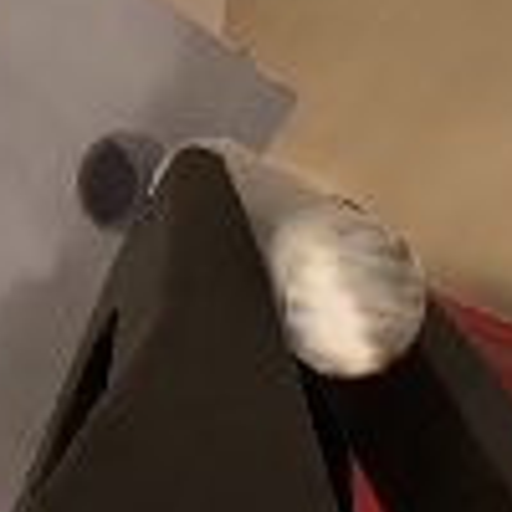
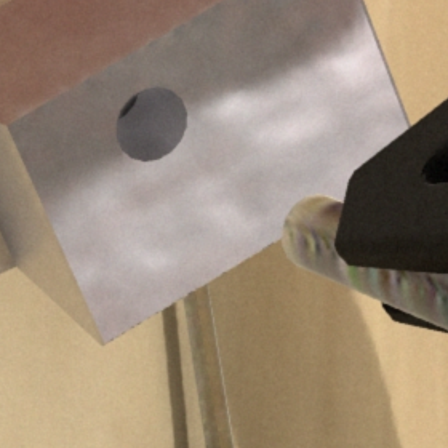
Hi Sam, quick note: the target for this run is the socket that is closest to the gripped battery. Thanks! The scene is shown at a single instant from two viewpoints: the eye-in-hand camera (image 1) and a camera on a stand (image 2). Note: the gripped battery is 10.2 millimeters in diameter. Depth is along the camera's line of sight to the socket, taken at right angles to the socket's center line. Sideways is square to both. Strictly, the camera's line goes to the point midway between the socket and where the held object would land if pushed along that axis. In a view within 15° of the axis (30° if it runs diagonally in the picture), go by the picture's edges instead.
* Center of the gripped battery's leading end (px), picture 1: [203, 192]
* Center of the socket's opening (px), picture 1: [126, 182]
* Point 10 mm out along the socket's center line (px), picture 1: [150, 181]
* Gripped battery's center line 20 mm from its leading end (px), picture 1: [260, 233]
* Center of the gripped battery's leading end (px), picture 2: [306, 228]
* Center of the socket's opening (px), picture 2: [151, 124]
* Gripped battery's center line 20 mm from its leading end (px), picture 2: [394, 264]
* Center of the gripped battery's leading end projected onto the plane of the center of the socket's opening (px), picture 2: [175, 128]
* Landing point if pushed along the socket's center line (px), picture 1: [92, 192]
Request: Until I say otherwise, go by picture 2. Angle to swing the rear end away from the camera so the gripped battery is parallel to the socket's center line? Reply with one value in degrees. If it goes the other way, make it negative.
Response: -3
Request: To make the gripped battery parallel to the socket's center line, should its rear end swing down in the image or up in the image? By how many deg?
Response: 9° down
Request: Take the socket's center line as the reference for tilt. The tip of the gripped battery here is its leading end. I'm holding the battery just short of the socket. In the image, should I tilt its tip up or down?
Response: Up
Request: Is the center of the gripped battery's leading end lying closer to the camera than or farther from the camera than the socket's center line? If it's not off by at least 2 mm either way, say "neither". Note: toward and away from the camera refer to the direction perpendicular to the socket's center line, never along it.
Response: Farther
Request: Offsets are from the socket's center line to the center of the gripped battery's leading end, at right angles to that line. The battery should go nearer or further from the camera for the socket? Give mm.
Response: Nearer, 3.7 mm.
